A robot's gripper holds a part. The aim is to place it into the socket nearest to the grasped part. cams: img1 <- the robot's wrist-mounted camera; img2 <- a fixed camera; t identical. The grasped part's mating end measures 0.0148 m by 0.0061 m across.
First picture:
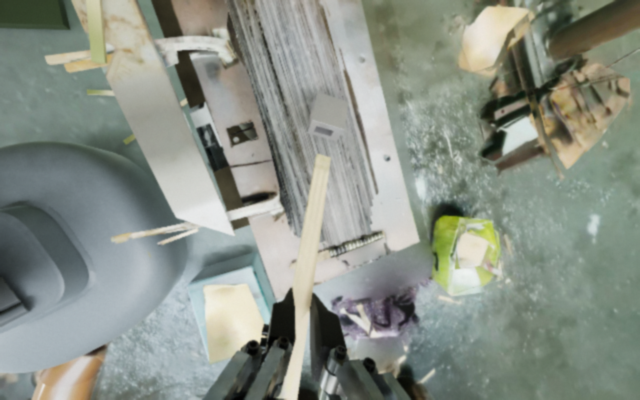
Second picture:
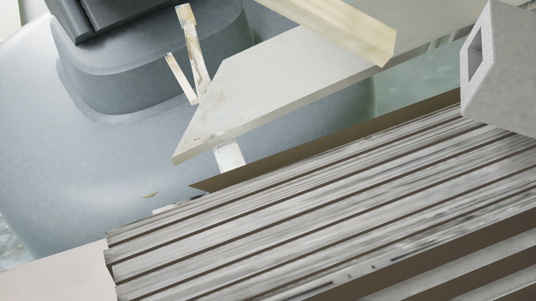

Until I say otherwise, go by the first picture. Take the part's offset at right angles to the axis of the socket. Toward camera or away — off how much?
5.3 mm away from the camera.
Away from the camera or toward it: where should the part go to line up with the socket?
Toward it
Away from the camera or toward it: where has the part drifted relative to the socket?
Away from it
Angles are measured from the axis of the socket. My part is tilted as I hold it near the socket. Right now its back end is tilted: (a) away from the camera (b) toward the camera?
b
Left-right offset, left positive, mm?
-3.7 mm
